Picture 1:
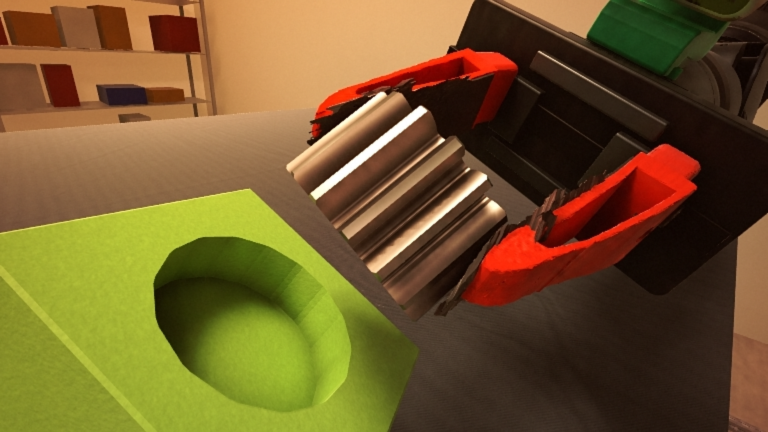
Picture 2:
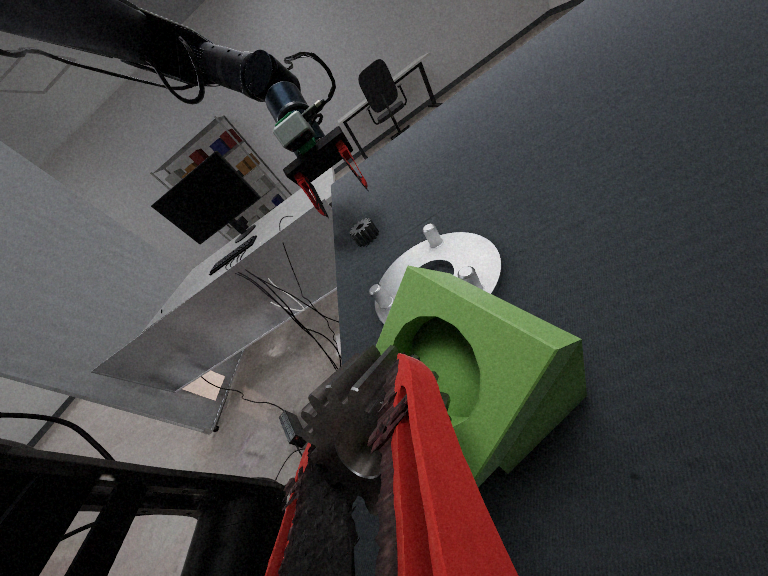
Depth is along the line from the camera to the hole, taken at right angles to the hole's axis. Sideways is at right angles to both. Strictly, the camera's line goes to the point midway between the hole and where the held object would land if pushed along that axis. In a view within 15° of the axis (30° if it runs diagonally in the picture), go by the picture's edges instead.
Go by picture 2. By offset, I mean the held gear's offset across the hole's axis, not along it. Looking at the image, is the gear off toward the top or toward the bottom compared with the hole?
It's off toward the bottom of the image.

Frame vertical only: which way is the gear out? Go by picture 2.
Toward the bottom

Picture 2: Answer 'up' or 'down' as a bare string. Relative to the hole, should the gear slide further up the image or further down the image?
up

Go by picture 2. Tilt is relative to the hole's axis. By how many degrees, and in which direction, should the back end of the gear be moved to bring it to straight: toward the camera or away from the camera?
10.6°, away from the camera

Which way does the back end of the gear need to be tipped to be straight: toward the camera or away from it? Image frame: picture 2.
The back end needs to be tipped away from the camera.

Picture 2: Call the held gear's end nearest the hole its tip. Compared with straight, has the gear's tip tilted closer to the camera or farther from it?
Farther from the camera.

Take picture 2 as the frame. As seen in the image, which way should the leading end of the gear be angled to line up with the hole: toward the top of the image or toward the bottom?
bottom
